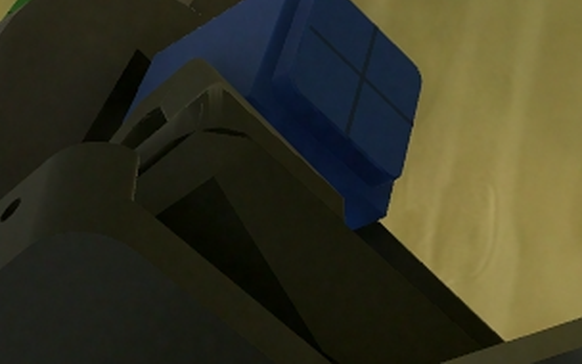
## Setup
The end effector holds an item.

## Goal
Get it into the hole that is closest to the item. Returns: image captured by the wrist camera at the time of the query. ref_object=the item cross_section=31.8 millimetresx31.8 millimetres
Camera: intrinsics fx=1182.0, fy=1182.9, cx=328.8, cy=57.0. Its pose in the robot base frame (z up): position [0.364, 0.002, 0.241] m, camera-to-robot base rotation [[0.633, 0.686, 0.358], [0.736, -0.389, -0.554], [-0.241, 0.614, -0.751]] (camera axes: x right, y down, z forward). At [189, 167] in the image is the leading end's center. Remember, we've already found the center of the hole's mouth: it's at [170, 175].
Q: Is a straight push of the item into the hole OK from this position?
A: No. Twist the item 4° clockwise, as seen from its tail end. Then slide it straight in.

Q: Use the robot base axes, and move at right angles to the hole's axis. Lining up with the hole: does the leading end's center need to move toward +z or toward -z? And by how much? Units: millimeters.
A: -z, 0.4 mm

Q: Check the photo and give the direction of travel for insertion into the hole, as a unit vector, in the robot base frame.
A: [0.00, -1.00, 0.00]

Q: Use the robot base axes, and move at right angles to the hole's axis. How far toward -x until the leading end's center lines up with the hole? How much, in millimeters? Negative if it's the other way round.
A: 0.0

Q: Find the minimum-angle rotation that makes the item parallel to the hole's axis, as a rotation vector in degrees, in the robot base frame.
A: [-1, 0, -1]
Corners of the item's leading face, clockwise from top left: [154, 54], [270, 155], [226, 285], [94, 180]
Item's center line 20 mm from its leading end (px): [264, 128]
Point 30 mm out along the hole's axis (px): [285, 117]
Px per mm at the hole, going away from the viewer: 3.7
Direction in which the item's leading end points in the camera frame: [-0.72, 0.39, 0.58]

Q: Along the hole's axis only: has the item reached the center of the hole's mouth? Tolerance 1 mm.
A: No
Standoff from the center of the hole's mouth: 5.6 mm
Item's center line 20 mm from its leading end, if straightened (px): [266, 128]
